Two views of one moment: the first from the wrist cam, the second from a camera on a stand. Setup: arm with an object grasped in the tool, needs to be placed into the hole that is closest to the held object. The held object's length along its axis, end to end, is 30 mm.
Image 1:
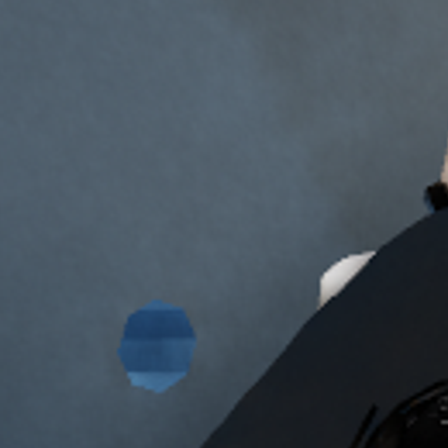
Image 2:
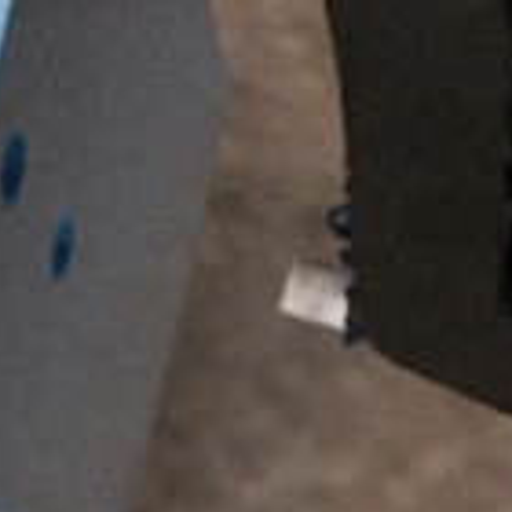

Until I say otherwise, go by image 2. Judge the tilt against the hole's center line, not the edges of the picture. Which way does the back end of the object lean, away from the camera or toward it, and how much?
Away from the camera, 7.5 degrees.

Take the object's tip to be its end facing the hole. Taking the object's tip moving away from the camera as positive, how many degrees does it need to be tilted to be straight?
7.5°

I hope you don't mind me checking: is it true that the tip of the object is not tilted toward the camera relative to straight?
No

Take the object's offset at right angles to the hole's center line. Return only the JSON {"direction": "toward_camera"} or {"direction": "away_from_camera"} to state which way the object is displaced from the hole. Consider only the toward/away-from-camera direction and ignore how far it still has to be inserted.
{"direction": "away_from_camera"}

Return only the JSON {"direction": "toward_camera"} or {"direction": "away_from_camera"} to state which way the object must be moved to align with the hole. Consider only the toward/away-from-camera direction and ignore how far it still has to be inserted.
{"direction": "toward_camera"}

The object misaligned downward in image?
No

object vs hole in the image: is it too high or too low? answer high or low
high
